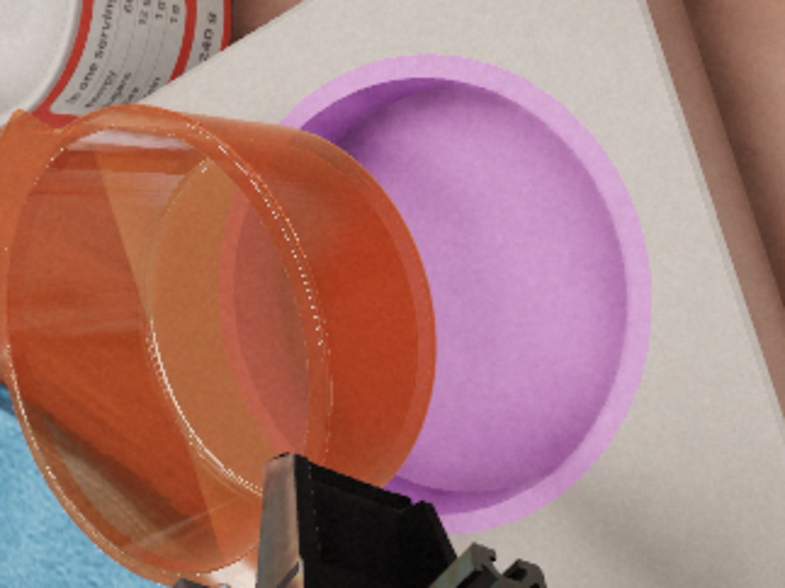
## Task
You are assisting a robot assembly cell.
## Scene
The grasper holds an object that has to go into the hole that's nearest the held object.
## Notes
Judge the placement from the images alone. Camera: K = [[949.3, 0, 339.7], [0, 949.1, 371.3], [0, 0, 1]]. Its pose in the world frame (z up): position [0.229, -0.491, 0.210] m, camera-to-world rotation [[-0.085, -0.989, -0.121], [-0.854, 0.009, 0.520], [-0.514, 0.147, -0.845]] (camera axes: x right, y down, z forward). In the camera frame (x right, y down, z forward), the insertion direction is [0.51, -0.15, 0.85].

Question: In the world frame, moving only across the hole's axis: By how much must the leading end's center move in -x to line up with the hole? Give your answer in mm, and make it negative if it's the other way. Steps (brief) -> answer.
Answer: Move down in the image ≈ 0.4 mm, along [-0.99, -0.12, 0.00]
Move away from the camera ≈ -28.1 mm, along [-0.12, 0.99, 0.00]
x: 0.4 × -0.99 + -28.1 × -0.12 = 3.0 mm
Answer: -3.0
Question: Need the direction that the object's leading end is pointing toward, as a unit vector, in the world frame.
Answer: [0.04, -0.13, -0.99]
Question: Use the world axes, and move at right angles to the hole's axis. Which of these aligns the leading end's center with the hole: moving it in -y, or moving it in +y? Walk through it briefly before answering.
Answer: Move down in the image ≈ 0.4 mm, along [-0.99, -0.12, 0.00]
Move away from the camera ≈ -28.1 mm, along [-0.12, 0.99, 0.00]
y: 0.4 × -0.12 + -28.1 × 0.99 = -27.9 mm
Answer: -y
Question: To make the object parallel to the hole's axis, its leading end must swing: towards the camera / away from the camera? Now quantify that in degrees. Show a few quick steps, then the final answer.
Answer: If it were straight, the object would be seen about 35° from end-on
It's seen about 43° from end-on
Its rear end leans 43 - 35 = 8° away from the camera, so its leading end points towards the camera
Answer: 8° away
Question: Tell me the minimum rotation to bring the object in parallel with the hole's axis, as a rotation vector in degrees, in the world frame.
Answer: [7, 2, 0]
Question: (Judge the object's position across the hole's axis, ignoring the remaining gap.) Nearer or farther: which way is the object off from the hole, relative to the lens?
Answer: Farther
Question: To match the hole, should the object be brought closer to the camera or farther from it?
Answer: Closer
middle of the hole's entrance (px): [407, 303]
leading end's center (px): [277, 326]
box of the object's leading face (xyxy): [149, 127, 441, 512]
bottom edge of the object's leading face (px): [315, 512]
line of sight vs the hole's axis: 27°
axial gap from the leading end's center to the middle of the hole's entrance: 5.8 mm
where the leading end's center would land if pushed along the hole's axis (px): [292, 323]
